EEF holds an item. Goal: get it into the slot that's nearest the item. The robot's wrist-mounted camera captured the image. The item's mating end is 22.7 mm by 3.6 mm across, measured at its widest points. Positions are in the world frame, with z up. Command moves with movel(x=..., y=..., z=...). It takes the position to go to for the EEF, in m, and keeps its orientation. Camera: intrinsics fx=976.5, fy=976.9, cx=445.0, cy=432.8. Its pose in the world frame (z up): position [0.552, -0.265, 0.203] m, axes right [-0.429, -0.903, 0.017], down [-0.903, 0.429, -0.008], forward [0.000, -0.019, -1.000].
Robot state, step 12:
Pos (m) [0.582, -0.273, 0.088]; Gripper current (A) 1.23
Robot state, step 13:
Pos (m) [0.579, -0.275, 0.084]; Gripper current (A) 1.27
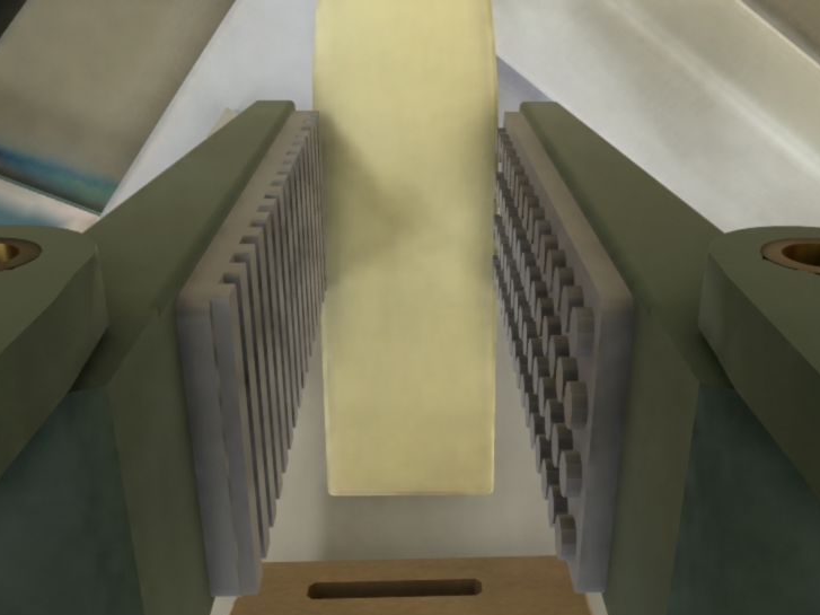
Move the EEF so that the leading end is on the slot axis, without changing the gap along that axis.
movel(x=0.579, y=-0.272, z=0.087)
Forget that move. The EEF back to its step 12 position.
movel(x=0.582, y=-0.273, z=0.088)
